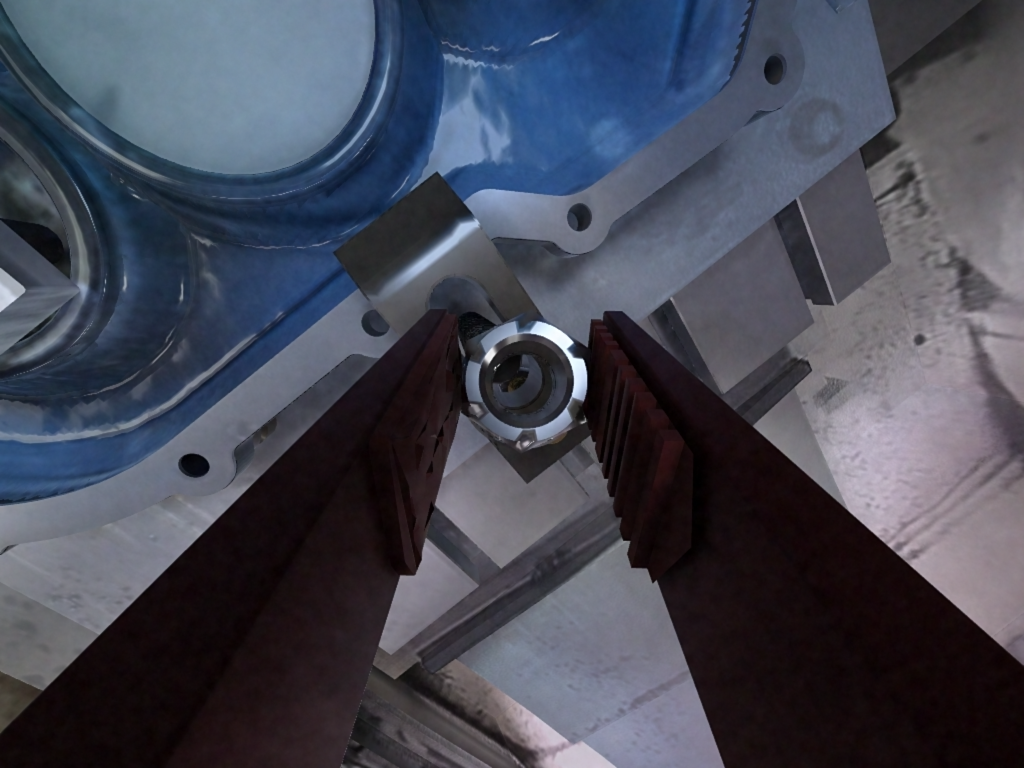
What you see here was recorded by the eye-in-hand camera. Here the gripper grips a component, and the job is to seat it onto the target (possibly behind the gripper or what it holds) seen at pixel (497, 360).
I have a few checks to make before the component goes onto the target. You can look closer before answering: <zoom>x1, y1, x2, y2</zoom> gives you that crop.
<zoom>430, 250, 640, 460</zoom>
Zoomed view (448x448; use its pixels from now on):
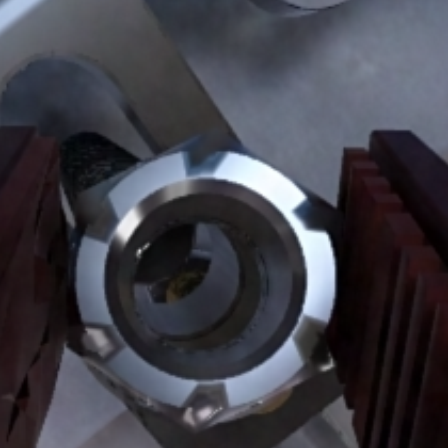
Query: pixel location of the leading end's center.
x=197, y=286
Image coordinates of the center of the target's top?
x=143, y=234
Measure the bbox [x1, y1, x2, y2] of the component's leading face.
[63, 153, 331, 421]
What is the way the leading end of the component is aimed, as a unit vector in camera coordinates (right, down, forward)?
[0.00, 0.03, 1.00]
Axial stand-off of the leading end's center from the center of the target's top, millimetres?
Can't tell exactly from nearly end-on: roughly 0 to 9 mm. A side view would help.
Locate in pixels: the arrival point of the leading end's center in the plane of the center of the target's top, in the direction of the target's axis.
x=187, y=275
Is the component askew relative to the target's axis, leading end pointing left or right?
Right
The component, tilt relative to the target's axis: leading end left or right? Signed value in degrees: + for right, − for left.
+11
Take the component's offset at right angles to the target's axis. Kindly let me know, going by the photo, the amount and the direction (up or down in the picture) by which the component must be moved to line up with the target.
Up, 5 mm
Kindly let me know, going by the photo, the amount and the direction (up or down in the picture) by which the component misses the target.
Down, 5 mm
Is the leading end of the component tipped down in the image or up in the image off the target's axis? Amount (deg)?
Down, 17 degrees
